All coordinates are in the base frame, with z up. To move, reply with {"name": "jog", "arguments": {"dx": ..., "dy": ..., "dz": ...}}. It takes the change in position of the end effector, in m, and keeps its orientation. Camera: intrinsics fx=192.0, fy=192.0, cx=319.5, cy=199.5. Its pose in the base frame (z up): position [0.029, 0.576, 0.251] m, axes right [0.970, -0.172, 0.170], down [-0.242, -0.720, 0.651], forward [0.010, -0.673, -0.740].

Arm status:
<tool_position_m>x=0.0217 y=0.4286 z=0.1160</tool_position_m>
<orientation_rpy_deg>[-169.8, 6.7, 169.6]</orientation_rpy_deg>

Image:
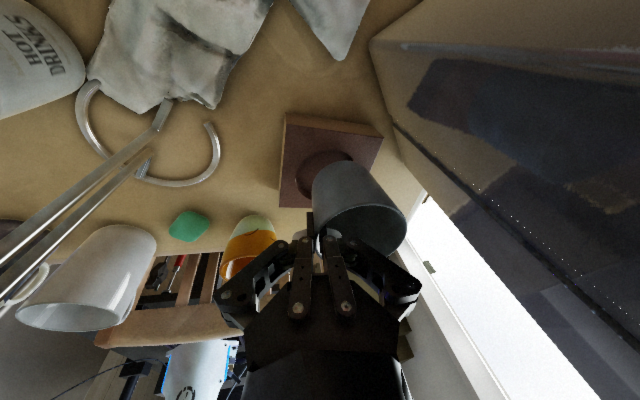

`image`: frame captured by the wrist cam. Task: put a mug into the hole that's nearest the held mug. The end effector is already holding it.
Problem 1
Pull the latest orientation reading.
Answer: [-169.8, 6.7, 169.6]
